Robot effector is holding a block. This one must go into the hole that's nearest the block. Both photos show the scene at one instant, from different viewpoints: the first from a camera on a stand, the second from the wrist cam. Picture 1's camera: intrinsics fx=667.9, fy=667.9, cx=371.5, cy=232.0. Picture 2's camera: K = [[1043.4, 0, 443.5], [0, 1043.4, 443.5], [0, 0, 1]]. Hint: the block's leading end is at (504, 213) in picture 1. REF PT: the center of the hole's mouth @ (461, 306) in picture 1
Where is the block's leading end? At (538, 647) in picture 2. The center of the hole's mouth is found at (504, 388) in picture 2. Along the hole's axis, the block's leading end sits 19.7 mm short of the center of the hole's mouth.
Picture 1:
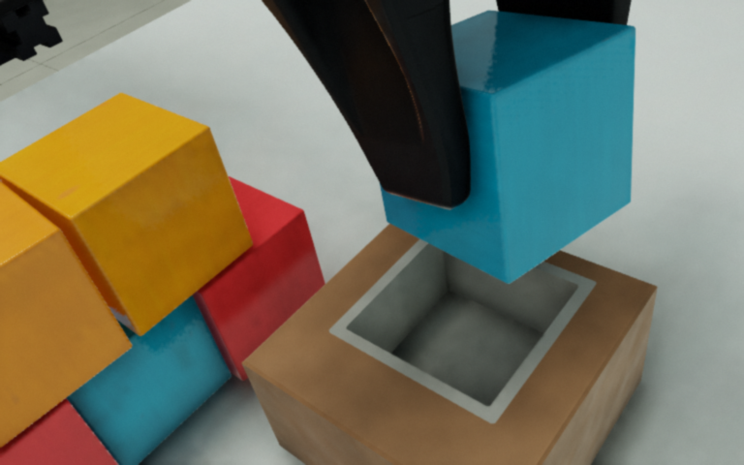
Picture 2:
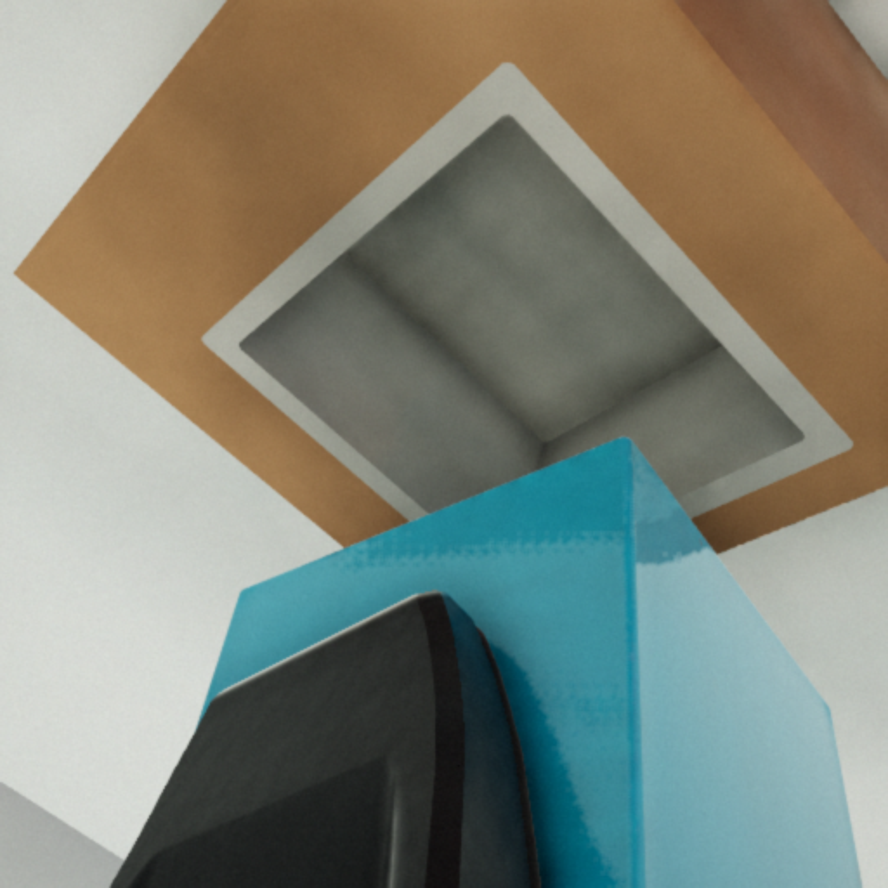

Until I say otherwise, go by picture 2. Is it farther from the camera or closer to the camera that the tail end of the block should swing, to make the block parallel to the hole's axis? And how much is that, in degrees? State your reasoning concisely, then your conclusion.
If it were straight, the block would be seen about 55° from end-on
It's seen about 54° from end-on
Its tail end leans 55 - 54 = 1° closer to the camera, so its leading end points farther from the camera
Answer: farther, 1 degree
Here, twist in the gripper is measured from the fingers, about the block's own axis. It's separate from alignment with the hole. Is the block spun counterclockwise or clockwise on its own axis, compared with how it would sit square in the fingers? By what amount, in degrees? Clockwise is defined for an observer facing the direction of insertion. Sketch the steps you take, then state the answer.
Across its leading end, its midline runs from (369, 699) to (741, 583)
Square in the fingers, that would run from (374, 703) to (737, 578)
So it's rolled about 2° clockwise
Answer: clockwise, 2 degrees
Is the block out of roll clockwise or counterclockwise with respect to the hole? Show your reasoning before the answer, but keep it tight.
Across its leading end, its midline runs from (369, 699) to (741, 583)
Matched to the hole, that would run from (396, 718) to (715, 556)
So it's rolled about 12° clockwise
Answer: clockwise
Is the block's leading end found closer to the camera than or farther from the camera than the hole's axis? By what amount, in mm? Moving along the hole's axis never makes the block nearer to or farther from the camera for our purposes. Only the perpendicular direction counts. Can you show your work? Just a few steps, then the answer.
Picture 2: leading end at (538, 647), hole at (504, 388)
Picture 1: leading end at (504, 213), hole at (461, 306)
Let g be the gap along the axis, d the offset away from picture 2's camera, and s the offset to the right in picture 2
s ≈ 10.5 mm
In picture 2 it looks 20.9 mm out along the axis: 0.67 g + 0.74 d - 0.06 s = 20.9
In picture 1 it looks 11.9 mm across the axis (right is positive): 1.0 d + 0.07 s = 11.9
Solving: g = 19.8 mm, d = 11.2 mm
Answer: farther, 11.2 mm
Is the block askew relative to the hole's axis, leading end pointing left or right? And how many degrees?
left, 10 degrees
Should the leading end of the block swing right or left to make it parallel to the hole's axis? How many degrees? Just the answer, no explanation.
right, 10 degrees
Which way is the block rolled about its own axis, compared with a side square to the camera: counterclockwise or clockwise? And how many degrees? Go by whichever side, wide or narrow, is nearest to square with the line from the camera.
counterclockwise, 33 degrees
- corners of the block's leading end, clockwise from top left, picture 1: (385, 223), (501, 159), (632, 203), (508, 286)
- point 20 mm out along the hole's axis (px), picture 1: (455, 246)
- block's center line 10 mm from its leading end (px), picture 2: (532, 744)
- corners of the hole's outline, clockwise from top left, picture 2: (235, 345), (507, 110), (808, 438), (501, 577)
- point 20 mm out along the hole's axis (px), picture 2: (447, 536)
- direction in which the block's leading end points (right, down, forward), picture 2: [0.11, -0.68, 0.73]
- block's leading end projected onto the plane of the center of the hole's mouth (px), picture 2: (579, 496)
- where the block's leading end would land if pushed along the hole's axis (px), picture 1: (506, 273)
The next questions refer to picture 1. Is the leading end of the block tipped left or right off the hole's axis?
right
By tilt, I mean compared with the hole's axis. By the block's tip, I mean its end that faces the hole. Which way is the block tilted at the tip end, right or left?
Right
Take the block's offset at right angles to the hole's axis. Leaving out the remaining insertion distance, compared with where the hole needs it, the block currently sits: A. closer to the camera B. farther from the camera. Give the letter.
B
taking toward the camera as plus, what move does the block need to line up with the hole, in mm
+10.3 mm
